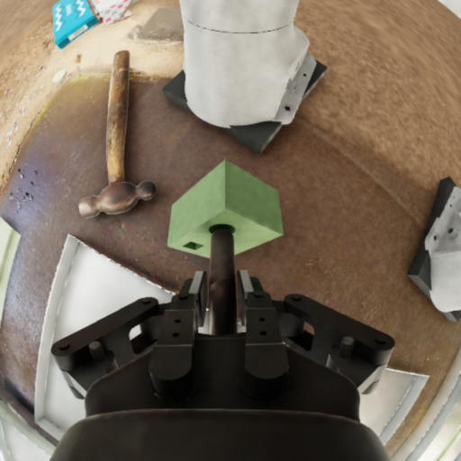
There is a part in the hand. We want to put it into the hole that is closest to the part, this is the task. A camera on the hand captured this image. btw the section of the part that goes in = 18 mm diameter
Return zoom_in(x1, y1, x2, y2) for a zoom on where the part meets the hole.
zoom_in(160, 200, 270, 310)
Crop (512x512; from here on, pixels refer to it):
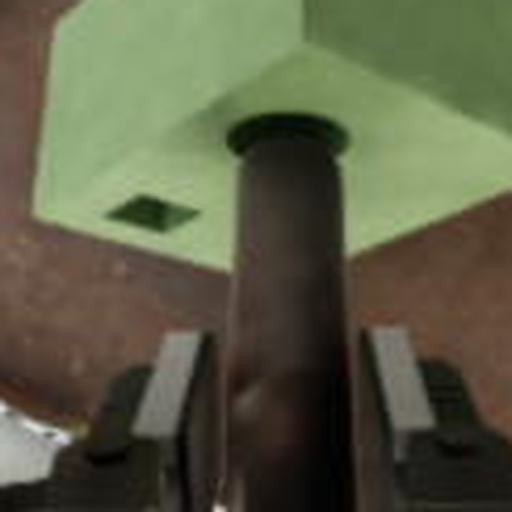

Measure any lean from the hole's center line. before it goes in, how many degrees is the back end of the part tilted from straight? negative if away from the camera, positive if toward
+12°

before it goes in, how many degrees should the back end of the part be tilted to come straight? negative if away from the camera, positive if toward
-12°

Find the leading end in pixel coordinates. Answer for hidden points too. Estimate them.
(289, 163)

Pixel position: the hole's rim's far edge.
(287, 168)

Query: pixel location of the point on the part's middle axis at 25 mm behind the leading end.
(289, 291)

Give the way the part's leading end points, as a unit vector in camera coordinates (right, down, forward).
[-0.02, -0.79, 0.62]

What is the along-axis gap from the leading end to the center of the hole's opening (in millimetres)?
2.5

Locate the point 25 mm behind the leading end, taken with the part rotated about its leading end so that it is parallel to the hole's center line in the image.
(289, 304)

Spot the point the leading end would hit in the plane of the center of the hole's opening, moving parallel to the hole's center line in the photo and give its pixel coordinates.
(289, 150)

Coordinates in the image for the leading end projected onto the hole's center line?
(287, 154)

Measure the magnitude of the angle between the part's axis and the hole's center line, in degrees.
12
